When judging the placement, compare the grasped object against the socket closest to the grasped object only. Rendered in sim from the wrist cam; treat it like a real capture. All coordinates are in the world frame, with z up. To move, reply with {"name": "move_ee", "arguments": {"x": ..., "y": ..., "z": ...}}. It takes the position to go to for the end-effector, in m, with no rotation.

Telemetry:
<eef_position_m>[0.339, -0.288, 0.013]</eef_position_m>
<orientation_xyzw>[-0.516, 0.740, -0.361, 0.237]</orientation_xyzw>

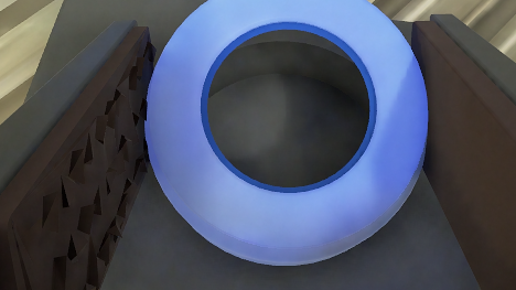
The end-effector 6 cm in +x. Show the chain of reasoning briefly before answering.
Now at [0.339, -0.288, 0.013]
Move by [0.060, 0.000, 0.000]
x: 0.339 + 0.060 = 0.399
y: -0.288 + 0.000 = -0.288
z: 0.013 + 0.000 = 0.013
=> {"name": "move_ee", "arguments": {"x": 0.399, "y": -0.288, "z": 0.013}}
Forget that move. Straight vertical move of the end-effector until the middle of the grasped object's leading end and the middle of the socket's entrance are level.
{"name": "move_ee", "arguments": {"x": 0.339, "y": -0.288, "z": 0.004}}
